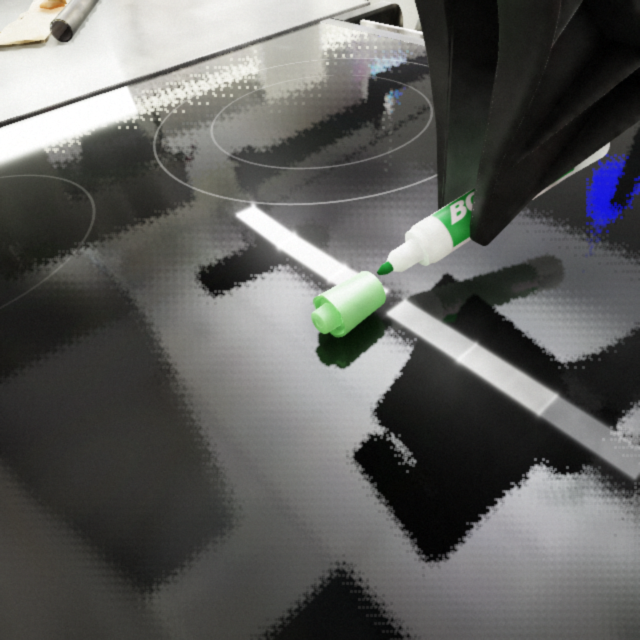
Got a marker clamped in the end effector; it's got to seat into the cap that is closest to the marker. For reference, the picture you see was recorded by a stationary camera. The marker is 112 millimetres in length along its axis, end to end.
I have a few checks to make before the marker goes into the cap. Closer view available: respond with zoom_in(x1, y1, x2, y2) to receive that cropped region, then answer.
zoom_in(340, 210, 450, 320)
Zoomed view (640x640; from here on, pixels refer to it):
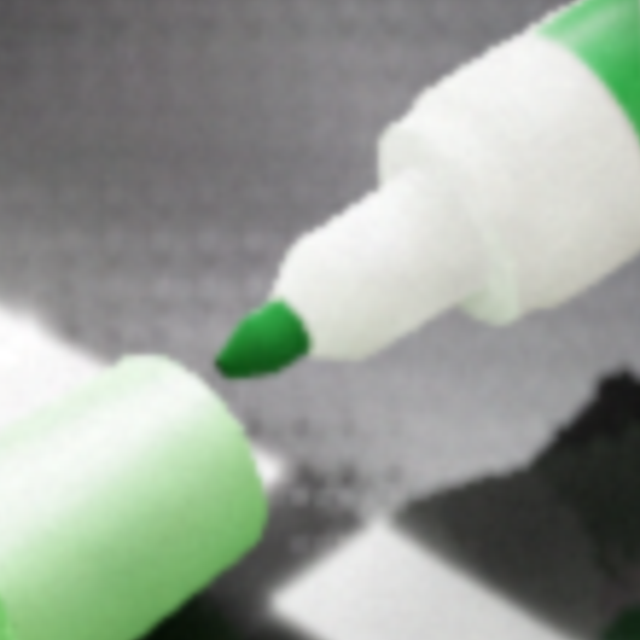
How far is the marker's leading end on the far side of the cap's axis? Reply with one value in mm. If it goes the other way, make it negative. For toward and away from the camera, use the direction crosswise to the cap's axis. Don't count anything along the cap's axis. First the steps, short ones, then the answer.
Leading end at (221, 370), cap at (185, 455)
Gap along the axis ≈ 3.9 mm
Pushed straight in, it lands at (180, 397)
Its miss has a component of 28.2 px nearer to the camera
Scale that way ≈ 7.72 px/mm
Offset = 28.2 / 7.72 = 3.7 mm
=> -3.7
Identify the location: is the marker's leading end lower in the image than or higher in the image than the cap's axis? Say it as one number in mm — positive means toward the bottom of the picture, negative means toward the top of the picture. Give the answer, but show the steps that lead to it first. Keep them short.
Leading end at (221, 370), cap at (185, 455)
Gap along the axis ≈ 3.9 mm
Pushed straight in, it lands at (180, 397)
Its miss has a component of 51.2 px toward the top of the picture
Scale that way ≈ 14.65 px/mm
Offset = 51.2 / 14.65 = 3.5 mm
=> -3.5
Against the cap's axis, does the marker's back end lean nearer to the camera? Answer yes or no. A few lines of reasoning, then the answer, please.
Leading end at (221, 370)
30 mm back along its center line: (572, 147)
If it were straight, that would be at (516, 177)
The difference has a component of 75.9 px nearer to the camera
At about 9.41 px/mm, that's 75.9 / 9.41 = 8.1 mm
Its back end leans asin(8.1 / 30) = 16° that way, so its leading end points further from the camera
=> Yes
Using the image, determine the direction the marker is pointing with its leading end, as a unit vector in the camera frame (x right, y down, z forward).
[-0.83, 0.53, -0.15]
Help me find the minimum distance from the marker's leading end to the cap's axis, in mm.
5.0 mm
